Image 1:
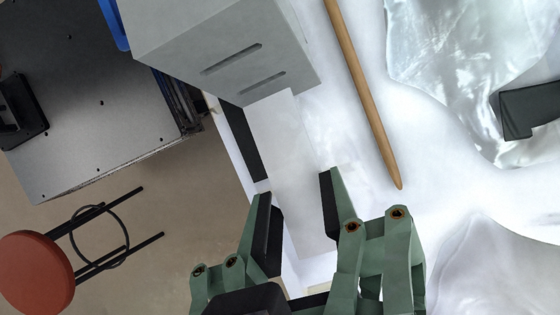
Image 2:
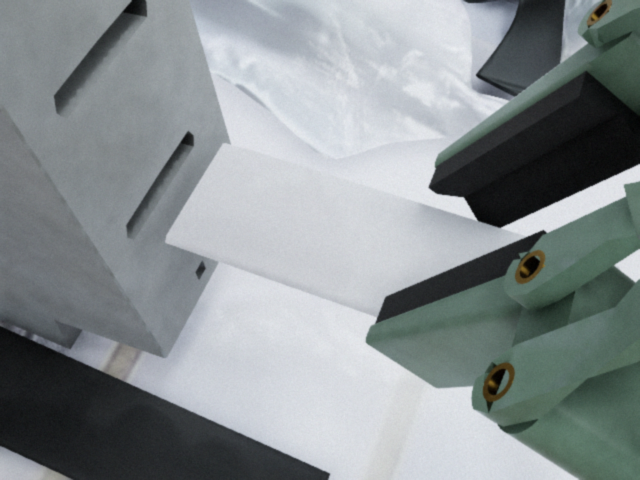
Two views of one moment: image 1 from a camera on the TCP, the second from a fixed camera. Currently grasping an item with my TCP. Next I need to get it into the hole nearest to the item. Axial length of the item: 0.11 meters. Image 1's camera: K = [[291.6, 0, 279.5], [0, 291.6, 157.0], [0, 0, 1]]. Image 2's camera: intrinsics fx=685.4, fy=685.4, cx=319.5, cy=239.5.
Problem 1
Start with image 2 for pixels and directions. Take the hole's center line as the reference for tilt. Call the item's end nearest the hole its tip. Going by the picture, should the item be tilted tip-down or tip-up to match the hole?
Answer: tip-down
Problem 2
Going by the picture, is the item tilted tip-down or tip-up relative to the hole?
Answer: tip-up
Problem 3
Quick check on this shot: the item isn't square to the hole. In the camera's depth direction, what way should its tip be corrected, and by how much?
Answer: Away from the camera, 4°
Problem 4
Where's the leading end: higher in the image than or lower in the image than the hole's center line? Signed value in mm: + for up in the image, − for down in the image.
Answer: 0.6
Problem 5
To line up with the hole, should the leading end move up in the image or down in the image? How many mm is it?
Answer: 0.6 mm down
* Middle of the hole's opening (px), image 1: (260, 83)
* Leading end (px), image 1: (265, 98)
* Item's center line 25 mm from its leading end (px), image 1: (278, 132)
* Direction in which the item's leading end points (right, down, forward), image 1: [-0.35, -0.94, 0.04]
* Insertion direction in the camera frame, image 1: [-0.33, -0.94, 0.13]
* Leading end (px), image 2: (196, 190)
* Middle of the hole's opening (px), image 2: (161, 183)
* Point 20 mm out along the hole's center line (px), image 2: (226, 200)
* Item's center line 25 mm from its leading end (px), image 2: (281, 218)
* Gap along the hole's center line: 11.1 mm
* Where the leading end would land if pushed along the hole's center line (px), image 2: (161, 181)
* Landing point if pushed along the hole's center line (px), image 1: (260, 83)
